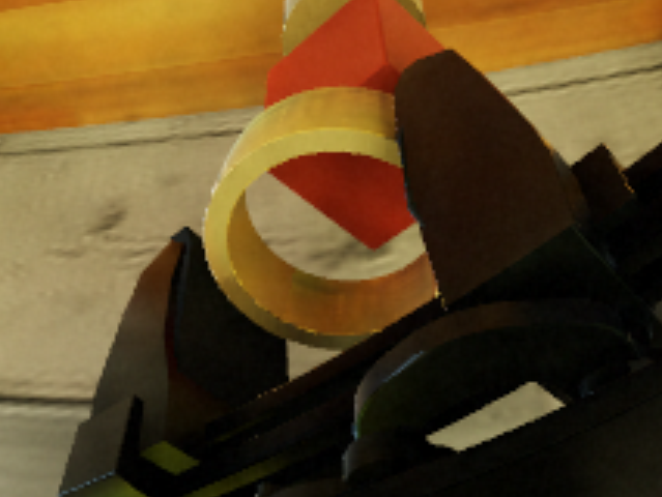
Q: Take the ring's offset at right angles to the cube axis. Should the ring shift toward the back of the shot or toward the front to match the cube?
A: Toward the front
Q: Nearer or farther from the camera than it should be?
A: farther
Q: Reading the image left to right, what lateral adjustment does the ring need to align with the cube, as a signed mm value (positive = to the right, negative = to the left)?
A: +6.0 mm
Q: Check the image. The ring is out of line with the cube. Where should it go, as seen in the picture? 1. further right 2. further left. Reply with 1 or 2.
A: 1
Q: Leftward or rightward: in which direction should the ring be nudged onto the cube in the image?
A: Rightward
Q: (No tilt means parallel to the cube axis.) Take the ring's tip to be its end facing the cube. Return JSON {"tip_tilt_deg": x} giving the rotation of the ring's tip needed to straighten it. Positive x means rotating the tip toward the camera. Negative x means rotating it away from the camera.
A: {"tip_tilt_deg": 9.9}
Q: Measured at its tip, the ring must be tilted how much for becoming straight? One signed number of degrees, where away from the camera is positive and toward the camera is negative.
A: -9.9°
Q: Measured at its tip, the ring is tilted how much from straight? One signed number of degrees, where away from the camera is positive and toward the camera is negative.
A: +9.9°
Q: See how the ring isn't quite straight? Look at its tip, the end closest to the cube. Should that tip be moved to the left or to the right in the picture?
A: Left
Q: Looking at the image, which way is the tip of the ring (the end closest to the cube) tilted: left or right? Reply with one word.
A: right
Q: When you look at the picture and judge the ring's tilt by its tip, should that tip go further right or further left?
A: The tip should go further left.
